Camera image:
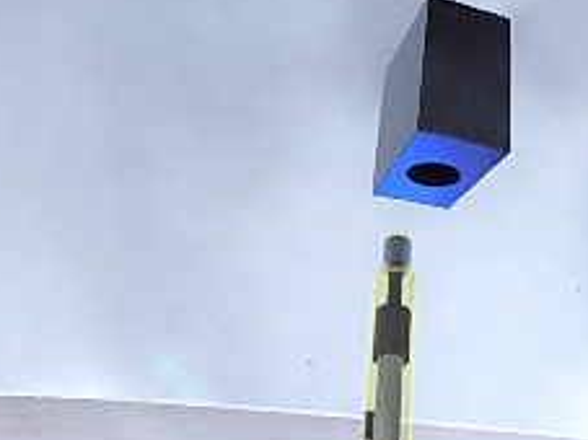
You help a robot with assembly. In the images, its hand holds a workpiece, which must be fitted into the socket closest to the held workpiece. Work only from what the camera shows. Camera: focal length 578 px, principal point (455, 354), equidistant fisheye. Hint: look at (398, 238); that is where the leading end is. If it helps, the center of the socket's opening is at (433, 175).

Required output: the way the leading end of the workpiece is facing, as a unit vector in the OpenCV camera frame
[0.00, -0.89, 0.45]
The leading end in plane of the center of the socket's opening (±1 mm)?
no
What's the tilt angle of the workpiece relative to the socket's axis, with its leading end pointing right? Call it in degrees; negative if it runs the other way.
-1
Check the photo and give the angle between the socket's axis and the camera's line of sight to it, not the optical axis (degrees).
63 degrees
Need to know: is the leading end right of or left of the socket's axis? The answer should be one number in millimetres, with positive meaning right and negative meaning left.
-7
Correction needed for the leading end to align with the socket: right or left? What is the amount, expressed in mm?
right, 7 mm
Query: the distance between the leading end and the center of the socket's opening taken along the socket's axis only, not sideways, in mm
19 mm
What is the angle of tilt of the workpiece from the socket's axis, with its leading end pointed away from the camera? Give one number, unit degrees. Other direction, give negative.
18
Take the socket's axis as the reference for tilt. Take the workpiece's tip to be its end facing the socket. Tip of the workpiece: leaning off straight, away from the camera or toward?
Away
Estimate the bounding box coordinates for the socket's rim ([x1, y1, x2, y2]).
[405, 162, 461, 186]
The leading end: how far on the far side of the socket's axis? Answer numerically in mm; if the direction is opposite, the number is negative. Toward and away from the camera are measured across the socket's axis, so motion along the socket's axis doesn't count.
-5
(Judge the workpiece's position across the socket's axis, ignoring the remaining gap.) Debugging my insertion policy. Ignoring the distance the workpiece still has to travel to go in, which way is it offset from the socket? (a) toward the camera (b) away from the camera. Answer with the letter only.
a
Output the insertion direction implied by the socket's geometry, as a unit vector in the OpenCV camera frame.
[0.04, -0.99, 0.15]
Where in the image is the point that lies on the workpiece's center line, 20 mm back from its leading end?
(393, 313)
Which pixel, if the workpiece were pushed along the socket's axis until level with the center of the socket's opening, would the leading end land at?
(403, 165)
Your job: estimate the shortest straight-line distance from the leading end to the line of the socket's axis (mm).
9 mm
